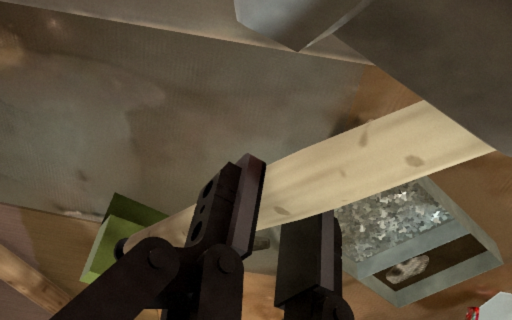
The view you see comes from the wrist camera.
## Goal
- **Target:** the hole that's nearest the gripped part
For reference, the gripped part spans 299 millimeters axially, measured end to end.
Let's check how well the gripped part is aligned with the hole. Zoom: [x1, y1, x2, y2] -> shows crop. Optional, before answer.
[70, 200, 170, 300]
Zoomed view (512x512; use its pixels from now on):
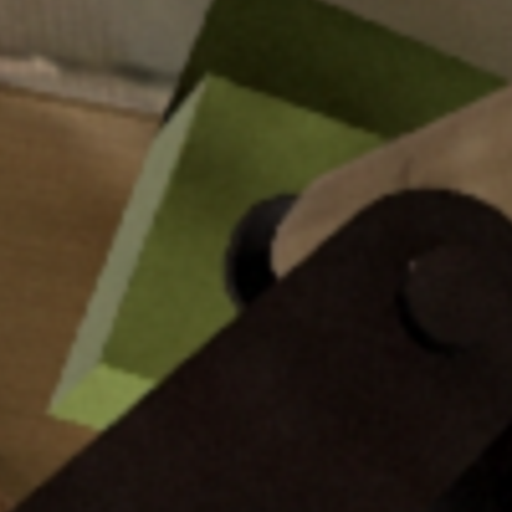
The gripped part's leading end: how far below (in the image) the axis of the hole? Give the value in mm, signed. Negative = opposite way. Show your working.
Leading end at (330, 256), hole at (315, 271)
Gap along the axis ≈ 14.8 mm
Pushed straight in, it lands at (301, 279)
Its miss has a component of 8.9 px down in the image
Scale that way ≈ 7.16 px/mm
Offset = 8.9 / 7.16 = 1.2 mm
Answer: 1.2
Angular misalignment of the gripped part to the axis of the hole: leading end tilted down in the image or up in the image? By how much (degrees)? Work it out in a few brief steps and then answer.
Leading end at (330, 256)
50 mm back along its center line: (438, 212)
If it were straight, that would be at (445, 164)
The difference has a component of 48.3 px down in the image
At about 8.38 px/mm, that's 48.3 / 8.38 = 5.8 mm
Its back end leans asin(5.8 / 50) = 7° that way, so its leading end points up in the image
Answer: up, 7°
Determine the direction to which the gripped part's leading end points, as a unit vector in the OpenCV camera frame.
[-0.47, 0.26, 0.84]
